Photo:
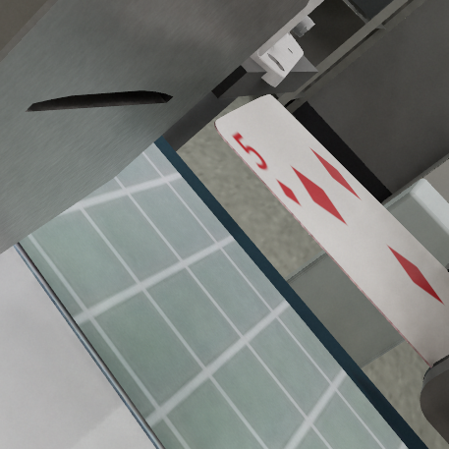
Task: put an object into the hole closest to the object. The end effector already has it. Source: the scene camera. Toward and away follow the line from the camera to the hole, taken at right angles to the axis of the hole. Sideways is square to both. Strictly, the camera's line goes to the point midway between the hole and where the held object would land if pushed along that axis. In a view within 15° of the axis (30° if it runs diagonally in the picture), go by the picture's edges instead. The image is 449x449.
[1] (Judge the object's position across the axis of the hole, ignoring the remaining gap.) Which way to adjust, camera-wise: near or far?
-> Near.

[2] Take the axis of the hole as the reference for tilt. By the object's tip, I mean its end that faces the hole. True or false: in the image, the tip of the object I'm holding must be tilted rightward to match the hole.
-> True

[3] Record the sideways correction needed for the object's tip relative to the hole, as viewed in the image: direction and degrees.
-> Right, 3°

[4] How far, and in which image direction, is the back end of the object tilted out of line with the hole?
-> 3° to the right

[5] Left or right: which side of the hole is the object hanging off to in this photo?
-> right

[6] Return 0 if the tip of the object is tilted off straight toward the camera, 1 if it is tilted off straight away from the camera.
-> 0

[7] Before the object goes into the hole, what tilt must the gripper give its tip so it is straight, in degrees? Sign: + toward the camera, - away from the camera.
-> -6°
